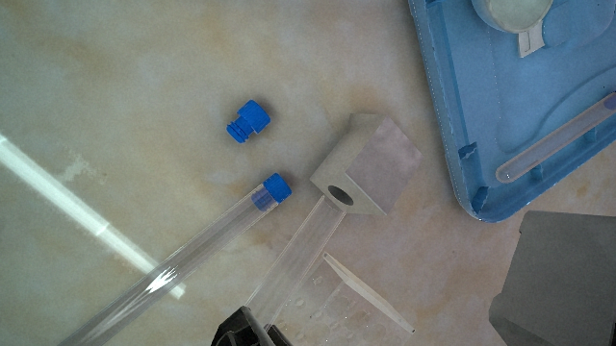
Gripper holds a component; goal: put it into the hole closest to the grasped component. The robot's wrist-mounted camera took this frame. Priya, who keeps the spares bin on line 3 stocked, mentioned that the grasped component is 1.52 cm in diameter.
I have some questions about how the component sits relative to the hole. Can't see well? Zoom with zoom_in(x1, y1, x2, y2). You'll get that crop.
zoom_in(220, 130, 370, 280)
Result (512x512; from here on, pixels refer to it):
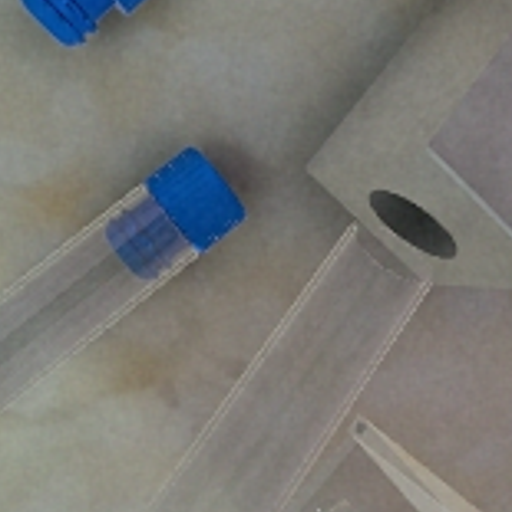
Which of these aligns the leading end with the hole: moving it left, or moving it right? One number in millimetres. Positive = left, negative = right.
+0.1
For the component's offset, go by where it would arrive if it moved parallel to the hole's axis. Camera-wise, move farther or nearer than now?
Farther
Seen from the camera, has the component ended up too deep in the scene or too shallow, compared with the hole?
Too shallow
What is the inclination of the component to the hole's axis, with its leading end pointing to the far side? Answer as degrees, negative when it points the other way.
+3
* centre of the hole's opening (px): (412, 224)
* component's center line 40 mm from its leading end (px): (235, 479)
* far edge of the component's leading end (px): (381, 267)
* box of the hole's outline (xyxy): [368, 189, 457, 258]
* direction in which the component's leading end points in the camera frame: [0.57, -0.73, 0.39]
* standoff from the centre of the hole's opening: 7.9 mm
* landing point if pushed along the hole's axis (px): (420, 214)
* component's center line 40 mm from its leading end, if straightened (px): (229, 475)
